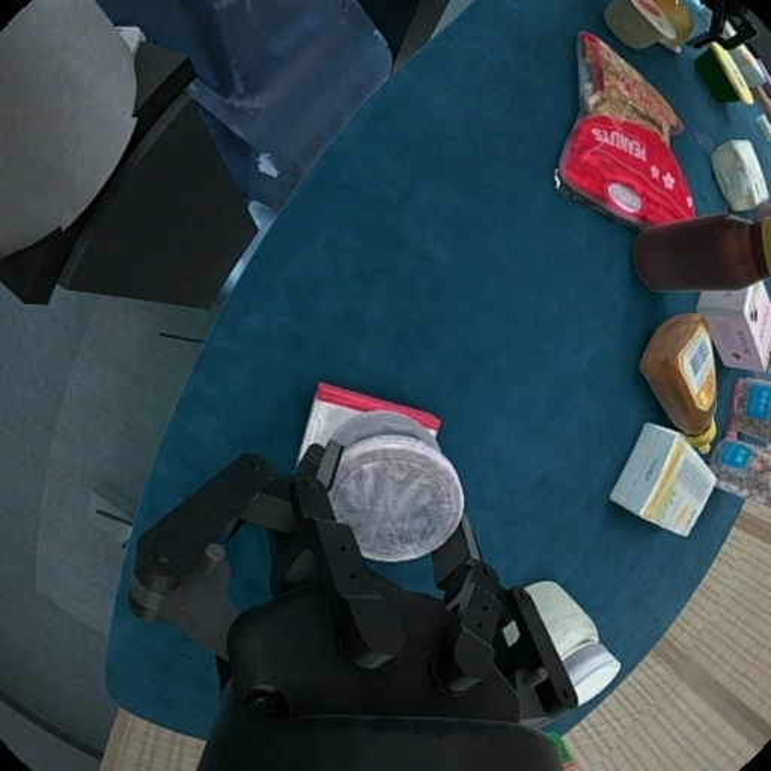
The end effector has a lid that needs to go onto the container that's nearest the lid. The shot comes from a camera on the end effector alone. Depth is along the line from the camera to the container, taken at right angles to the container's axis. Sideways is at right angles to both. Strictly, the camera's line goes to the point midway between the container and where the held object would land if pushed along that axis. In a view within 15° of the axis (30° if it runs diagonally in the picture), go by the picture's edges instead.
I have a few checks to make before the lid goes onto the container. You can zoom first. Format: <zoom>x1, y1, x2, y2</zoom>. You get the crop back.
<zoom>260, 360, 480, 580</zoom>
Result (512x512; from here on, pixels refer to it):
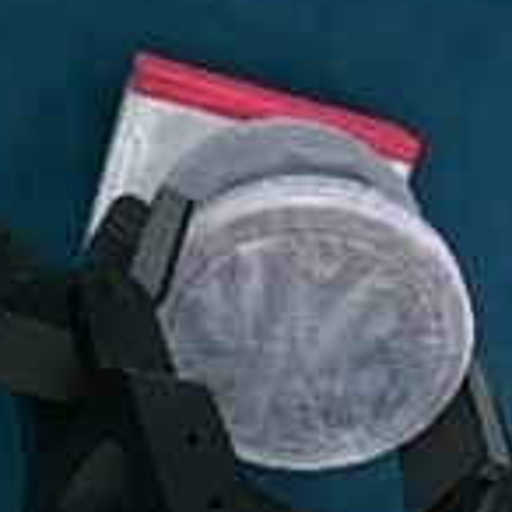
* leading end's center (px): (305, 321)
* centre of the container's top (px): (294, 284)
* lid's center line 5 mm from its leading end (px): (305, 335)
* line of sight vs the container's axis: 27°
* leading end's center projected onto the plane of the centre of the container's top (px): (295, 301)
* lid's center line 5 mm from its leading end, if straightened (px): (311, 333)

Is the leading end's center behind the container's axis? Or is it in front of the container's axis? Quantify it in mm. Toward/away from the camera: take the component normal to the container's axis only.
behind, 3.7 mm

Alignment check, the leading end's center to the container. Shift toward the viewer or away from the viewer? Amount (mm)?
toward, 3.7 mm

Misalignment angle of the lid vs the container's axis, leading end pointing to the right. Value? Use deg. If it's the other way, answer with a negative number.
+14

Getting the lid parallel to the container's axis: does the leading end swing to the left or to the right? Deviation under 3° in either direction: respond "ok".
left

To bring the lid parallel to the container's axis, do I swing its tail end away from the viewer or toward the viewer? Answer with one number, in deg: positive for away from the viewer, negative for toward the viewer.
0
